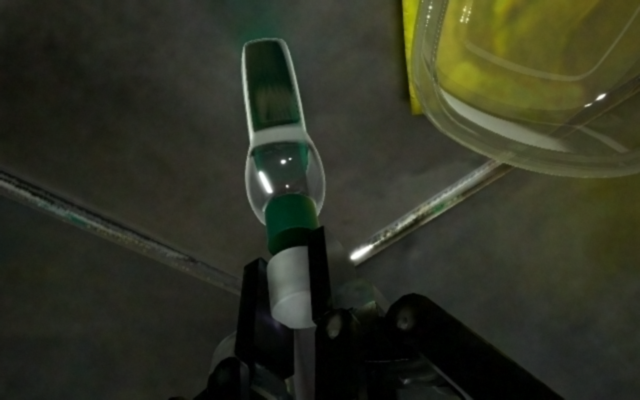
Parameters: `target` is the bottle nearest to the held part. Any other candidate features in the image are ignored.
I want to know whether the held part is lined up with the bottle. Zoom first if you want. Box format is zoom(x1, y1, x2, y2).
zoom(190, 180, 350, 340)
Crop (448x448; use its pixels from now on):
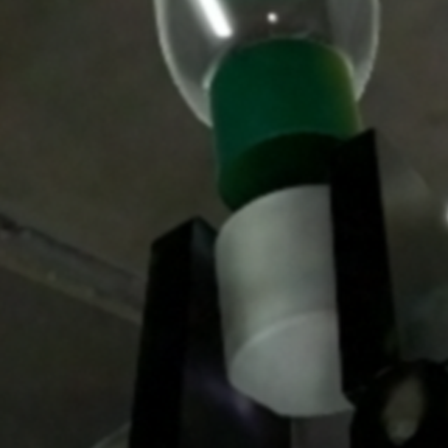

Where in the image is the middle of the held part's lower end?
(303, 241)

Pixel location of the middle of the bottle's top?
(295, 179)

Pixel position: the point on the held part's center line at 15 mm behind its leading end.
(319, 342)

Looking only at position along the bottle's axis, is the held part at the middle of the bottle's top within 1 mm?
no

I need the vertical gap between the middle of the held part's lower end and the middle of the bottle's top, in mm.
7.1 mm

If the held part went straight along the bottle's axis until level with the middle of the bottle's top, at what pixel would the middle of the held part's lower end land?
(296, 198)

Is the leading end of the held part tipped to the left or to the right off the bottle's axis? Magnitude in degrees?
0°

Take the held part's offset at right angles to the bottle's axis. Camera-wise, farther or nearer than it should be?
Farther

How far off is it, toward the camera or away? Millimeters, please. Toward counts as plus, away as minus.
-4.1 mm
